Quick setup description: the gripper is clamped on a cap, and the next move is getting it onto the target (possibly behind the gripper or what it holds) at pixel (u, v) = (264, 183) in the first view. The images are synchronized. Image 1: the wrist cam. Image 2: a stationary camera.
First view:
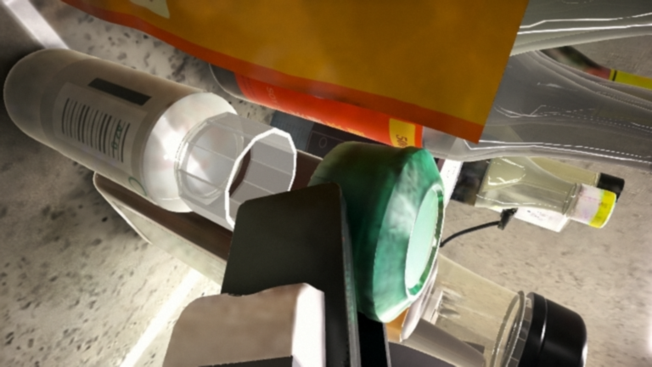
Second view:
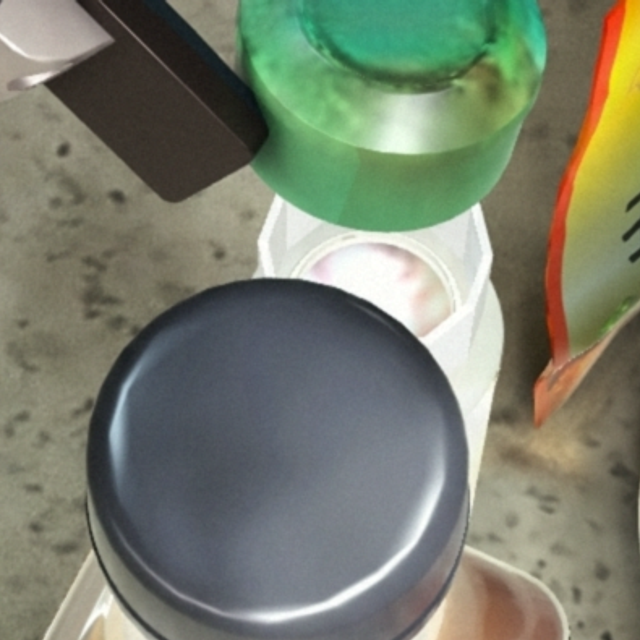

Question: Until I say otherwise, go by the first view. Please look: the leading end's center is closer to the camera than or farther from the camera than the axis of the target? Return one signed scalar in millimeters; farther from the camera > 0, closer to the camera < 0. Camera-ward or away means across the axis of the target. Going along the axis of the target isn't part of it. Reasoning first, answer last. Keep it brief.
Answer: The first view: leading end at x=338, y=217, target at x=264, y=183
The second view: leading end at x=370, y=113, target at x=374, y=248
Let g be the gap along the axis, d the offset away from the first view's camera, and s the offset downward in the first view
s ≈ 0.9 mm
In the first view it looks 20.5 mm out along the axis: 0.84 g + 0.54 d = 20.5
In the second view it looks 18.2 mm out along the axis: 0.44 g - 0.89 d - 0.12 s = 18.2
Solving: g = 28.6 mm, d = -6.5 mm
Final answer: -6.5
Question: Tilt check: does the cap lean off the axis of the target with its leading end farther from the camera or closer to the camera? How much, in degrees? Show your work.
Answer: Leading end at x=338, y=217
20 mm back along its center line: x=414, y=236
If it were straight, that would be at x=412, y=249
The difference has a component of 1.6 px closer to the camera
At about 0.7 px/mm, that's 1.6 / 0.7 = 2.3 mm
Its back end leans asin(2.3 / 20) = 7° that way, so its leading end points farther from the camera
Final answer: farther, 7°
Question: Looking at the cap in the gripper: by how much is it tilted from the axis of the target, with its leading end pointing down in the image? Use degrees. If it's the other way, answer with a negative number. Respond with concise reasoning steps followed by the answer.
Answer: Leading end at x=338, y=217
20 mm back along its center line: x=414, y=236
If it were straight, that would be at x=412, y=249
The difference has a component of 12.6 px up in the image
At about 4.35 px/mm, that's 12.6 / 4.35 = 2.9 mm
Its back end leans asin(2.9 / 20) = 8° that way, so its leading end points down in the image
Final answer: +8
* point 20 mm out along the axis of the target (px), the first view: x=320, y=206
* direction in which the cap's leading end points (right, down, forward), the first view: [-0.85, -0.17, 0.49]
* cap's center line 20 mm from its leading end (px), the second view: x=396, y=22
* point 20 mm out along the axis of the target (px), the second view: x=379, y=184
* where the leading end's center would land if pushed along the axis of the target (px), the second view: x=365, y=209
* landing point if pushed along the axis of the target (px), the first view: x=251, y=181
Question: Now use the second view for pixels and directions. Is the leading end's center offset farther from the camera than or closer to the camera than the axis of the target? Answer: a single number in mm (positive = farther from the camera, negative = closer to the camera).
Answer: +6.2
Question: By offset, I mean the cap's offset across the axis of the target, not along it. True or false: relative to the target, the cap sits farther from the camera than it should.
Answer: True
